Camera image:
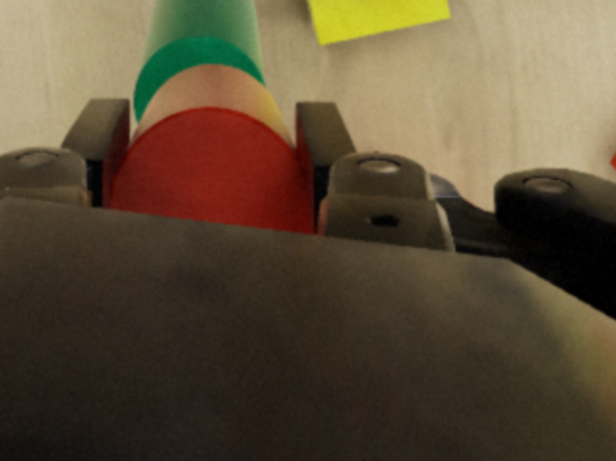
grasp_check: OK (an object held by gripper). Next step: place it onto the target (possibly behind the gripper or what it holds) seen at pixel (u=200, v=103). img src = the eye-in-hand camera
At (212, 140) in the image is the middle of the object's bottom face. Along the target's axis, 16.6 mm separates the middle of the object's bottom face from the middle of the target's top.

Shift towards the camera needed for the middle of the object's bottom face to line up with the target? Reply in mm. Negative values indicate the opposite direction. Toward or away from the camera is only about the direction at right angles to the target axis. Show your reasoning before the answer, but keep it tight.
Leading end at (212, 140), target at (200, 103)
Gap along the axis ≈ 16.6 mm
Pushed straight on, it lands at (212, 106)
Its miss has a component of 2.3 px farther from the camera
Scale that way ≈ 4.52 px/mm
Offset = 2.3 / 4.52 = 0.5 mm
Final answer: 0.5
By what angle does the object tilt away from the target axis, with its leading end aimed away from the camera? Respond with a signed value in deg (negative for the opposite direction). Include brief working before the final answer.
If it were straight, the object would be seen about 25° from end-on
It's seen about 10° from end-on
Its back end leans 25 - 10 = 15° closer to the camera, so its leading end points farther from the camera
Final answer: 15
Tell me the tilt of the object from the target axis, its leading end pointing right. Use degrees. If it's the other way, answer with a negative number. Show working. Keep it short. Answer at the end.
Leading end at (212, 140)
50 mm back along its center line: (210, 203)
If it were straight, that would be at (212, 295)
The difference has a component of 3.3 px left
At about 6.76 px/mm, that's 3.3 / 6.76 = 0.5 mm
Its back end leans asin(0.5 / 50) = 1° that way, so its leading end points right
Final answer: 1
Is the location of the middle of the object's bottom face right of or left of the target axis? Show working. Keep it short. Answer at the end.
Leading end at (212, 140), target at (200, 103)
Gap along the axis ≈ 16.6 mm
Pushed straight on, it lands at (212, 106)
Its miss has a component of 12.6 px right
Scale that way ≈ 4.57 px/mm
Offset = 12.6 / 4.57 = 2.8 mm
Final answer: right
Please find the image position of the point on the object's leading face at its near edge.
(214, 63)
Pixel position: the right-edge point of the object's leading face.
(286, 142)
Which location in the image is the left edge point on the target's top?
(132, 101)
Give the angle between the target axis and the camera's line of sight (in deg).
23
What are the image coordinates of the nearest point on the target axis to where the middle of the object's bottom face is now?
(199, 137)
